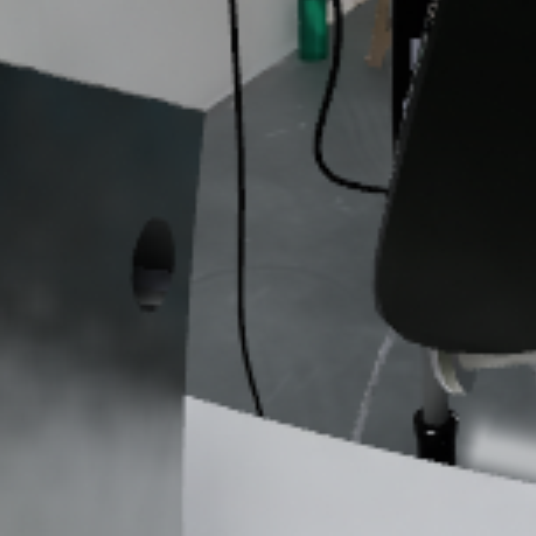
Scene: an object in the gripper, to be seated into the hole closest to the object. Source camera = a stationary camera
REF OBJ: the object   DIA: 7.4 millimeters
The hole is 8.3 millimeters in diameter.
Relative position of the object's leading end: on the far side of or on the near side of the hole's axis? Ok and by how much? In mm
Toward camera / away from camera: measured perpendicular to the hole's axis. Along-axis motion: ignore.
near side, 2.6 mm

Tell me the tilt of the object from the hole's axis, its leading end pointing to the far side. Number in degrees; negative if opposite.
+9

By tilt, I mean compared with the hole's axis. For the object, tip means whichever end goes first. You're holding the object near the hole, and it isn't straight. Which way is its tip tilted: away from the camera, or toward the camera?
away
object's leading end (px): [438, 347]
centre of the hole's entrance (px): [153, 264]
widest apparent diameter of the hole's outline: 97 px
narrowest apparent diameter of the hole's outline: 42 px
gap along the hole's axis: 25.6 mm
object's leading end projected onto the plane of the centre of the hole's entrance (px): [135, 304]
